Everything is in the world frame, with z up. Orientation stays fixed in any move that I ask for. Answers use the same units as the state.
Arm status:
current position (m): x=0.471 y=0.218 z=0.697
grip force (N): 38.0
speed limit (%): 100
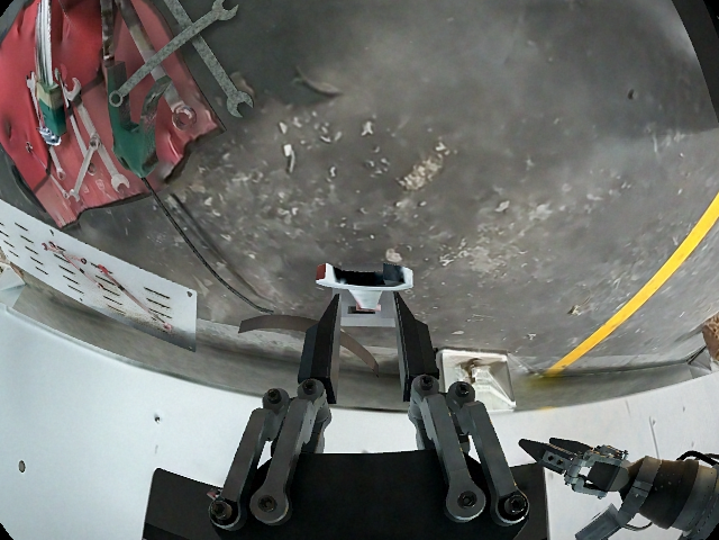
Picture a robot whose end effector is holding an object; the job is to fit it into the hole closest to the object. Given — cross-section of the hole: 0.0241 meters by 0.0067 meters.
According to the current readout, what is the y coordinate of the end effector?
0.218
